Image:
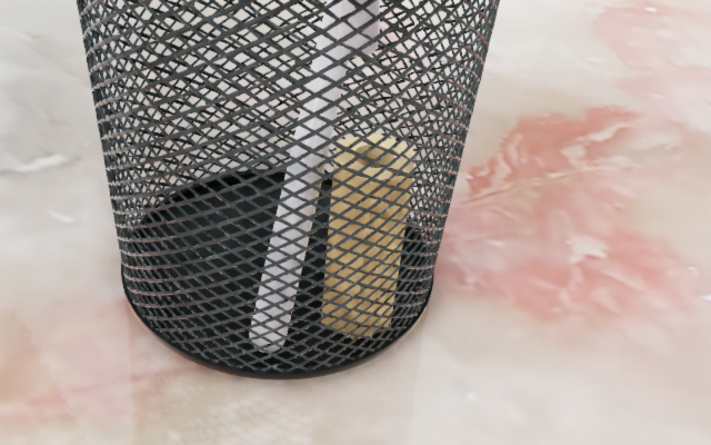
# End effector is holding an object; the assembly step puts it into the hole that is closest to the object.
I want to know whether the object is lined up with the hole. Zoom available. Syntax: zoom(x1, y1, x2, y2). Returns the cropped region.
zoom(240, 0, 450, 210)
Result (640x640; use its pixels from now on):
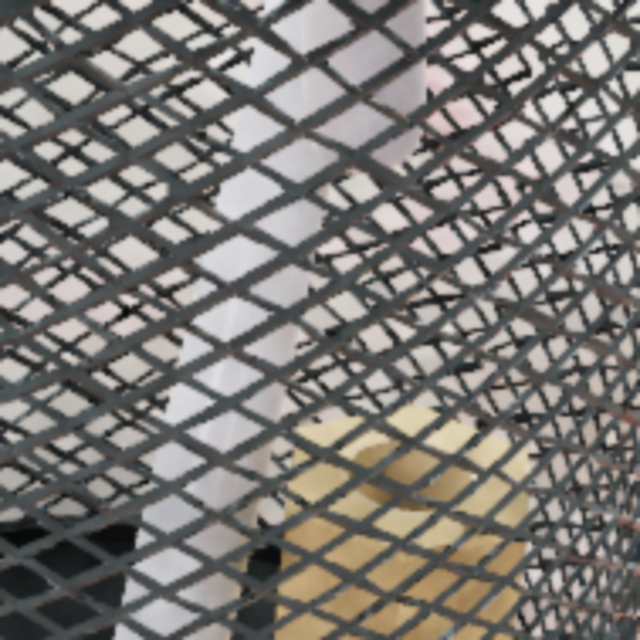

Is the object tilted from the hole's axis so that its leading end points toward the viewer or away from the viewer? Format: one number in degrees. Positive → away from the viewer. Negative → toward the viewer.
+0.7

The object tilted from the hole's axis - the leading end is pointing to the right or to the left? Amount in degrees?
5.6° right

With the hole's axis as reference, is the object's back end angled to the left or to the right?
left
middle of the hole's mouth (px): x=410, y=475
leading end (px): x=365, y=168
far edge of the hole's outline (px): x=413, y=441
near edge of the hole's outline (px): x=407, y=511
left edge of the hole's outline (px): x=347, y=468
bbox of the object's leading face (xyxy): [317, 146, 414, 191]
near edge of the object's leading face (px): x=362, y=191
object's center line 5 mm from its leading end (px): x=364, y=93
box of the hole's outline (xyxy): [347, 440, 473, 511]
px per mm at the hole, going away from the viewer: 8.2
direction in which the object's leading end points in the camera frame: [0.01, 0.78, 0.62]
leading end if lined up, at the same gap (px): x=445, y=177
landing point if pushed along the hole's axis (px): x=337, y=467
